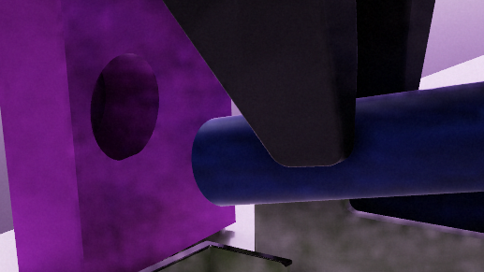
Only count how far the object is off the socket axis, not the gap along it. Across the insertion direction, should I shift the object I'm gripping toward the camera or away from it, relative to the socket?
I should shift it toward the camera.
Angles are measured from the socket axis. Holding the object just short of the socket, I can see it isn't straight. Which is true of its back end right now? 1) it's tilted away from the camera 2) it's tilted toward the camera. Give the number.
2
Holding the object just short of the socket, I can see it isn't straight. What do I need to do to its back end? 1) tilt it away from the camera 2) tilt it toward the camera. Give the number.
1
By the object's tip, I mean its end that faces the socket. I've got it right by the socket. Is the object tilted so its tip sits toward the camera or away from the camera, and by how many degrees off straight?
Tip away from the camera, 4°
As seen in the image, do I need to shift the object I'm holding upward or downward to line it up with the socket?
upward
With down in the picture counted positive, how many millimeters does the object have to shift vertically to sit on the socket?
-7.4 mm
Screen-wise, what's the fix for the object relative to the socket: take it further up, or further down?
Take it further up on the screen.
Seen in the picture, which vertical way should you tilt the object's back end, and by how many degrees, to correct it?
Down, 12°
